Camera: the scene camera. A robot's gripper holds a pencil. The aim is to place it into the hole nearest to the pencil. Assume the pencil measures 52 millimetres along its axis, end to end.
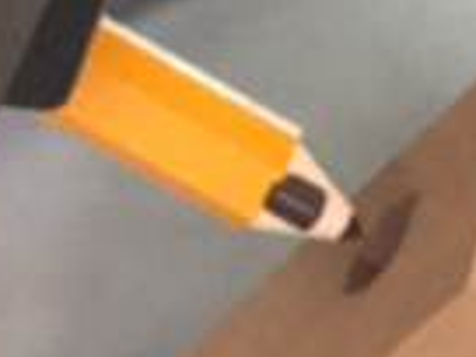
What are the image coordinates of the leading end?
[367, 238]
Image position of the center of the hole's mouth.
[381, 244]
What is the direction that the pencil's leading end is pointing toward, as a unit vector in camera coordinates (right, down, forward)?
[0.84, 0.50, 0.20]
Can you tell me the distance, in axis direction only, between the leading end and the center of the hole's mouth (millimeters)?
1
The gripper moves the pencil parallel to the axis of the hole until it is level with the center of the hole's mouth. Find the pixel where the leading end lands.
[380, 246]
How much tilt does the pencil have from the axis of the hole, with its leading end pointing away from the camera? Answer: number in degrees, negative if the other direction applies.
-3
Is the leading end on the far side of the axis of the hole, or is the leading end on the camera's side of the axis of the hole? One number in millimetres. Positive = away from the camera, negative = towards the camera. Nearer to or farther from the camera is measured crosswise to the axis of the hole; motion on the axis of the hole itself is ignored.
0
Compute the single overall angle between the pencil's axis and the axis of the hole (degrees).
5
